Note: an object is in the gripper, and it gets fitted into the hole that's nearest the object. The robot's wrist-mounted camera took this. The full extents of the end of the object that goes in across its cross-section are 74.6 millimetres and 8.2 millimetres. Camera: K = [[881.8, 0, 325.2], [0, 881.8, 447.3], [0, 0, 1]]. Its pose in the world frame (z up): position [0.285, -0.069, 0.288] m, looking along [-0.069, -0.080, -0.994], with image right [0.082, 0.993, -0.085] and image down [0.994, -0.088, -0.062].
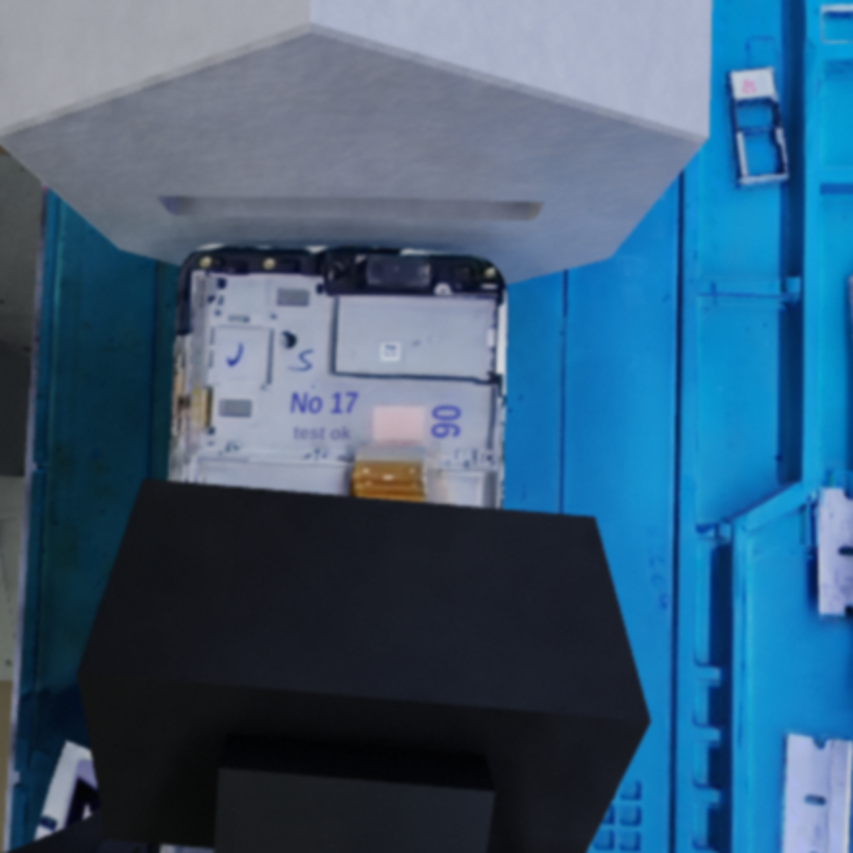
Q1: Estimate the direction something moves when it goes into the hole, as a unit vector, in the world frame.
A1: [-0.99, 0.13, 0.00]

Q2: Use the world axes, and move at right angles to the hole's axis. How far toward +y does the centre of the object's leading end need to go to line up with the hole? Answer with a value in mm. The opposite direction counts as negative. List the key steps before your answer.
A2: Move to the right ≈ 0.6 mm, along [0.13, 0.99, -0.08]
Move away from the viewer ≈ -16.9 mm, along [-0.01, -0.08, -1.00]
y: 0.6 × 0.99 + -16.9 × -0.08 = 1.9 mm
Answer: 1.9

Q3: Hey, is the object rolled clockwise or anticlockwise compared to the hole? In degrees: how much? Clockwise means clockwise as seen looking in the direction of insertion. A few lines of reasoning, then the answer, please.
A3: Across its leading end, its midline runs from (204, 243) to (482, 254)
Matched to the hole, that would run from (207, 246) to (483, 251)
So it's rolled about 5° clockwise
Answer: 5° clockwise

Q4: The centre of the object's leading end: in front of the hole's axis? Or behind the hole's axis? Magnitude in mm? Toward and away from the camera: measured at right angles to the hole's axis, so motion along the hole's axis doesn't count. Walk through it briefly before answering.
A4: Leading end at (343, 248), hole at (348, 208)
Gap along the axis ≈ 3.9 mm
Pushed straight in, it lands at (344, 232)
Its miss has a component of 24.3 px away from the viewer
Scale that way ≈ 1.44 px/mm
Offset = 24.3 / 1.44 = 16.9 mm
Answer: 16.9 mm behind

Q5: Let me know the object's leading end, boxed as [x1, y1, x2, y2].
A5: [206, 239, 483, 258]

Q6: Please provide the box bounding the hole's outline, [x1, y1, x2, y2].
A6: [157, 196, 542, 220]

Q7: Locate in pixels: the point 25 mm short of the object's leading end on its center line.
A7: (338, 357)

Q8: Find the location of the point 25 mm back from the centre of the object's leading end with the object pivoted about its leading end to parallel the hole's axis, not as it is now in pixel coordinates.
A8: (338, 357)

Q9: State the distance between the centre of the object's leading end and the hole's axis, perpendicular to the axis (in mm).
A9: 16.9

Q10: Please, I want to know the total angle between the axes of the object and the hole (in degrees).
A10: 0
